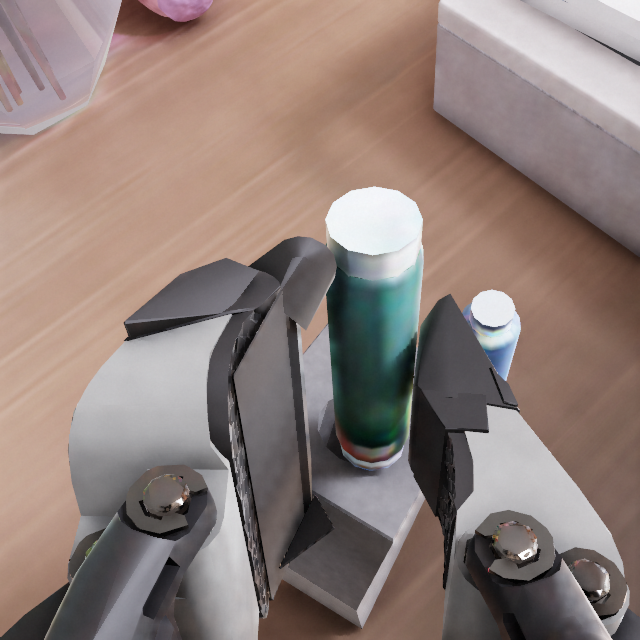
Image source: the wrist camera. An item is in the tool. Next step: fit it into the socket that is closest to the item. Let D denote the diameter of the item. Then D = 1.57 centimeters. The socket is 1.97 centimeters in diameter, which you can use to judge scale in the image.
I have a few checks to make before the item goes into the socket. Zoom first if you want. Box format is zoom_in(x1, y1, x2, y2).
zoom_in(230, 190, 560, 520)
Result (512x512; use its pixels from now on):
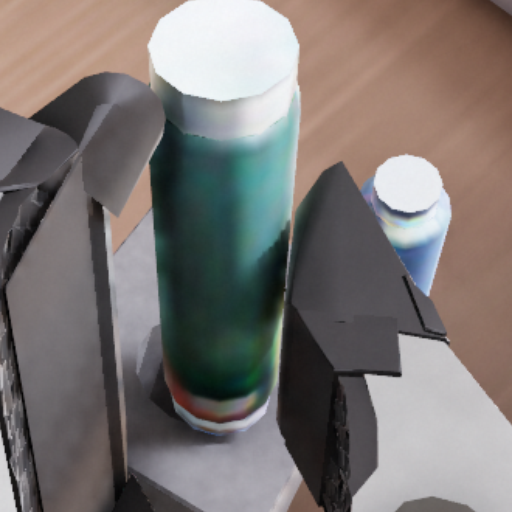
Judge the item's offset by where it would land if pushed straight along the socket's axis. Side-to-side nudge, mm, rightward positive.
-3.5 mm
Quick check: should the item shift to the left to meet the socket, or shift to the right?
It should shift to the left.
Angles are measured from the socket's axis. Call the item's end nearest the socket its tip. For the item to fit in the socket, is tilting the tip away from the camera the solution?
No
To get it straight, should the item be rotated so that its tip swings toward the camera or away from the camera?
Toward the camera
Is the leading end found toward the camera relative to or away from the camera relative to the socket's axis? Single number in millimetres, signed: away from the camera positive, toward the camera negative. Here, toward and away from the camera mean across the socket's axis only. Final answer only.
-4.4
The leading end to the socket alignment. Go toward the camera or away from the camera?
Away
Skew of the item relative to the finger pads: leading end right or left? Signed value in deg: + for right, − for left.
-0.5
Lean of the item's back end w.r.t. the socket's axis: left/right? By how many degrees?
10.3 deg left
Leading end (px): (220, 389)
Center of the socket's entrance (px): (201, 369)
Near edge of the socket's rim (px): (180, 422)
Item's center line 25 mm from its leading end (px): (221, 291)
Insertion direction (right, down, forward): [-0.17, 0.66, 0.73]
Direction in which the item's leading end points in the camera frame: [0.05, 0.62, 0.79]
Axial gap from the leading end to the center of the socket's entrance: 3.2 mm
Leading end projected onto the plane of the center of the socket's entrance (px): (215, 401)
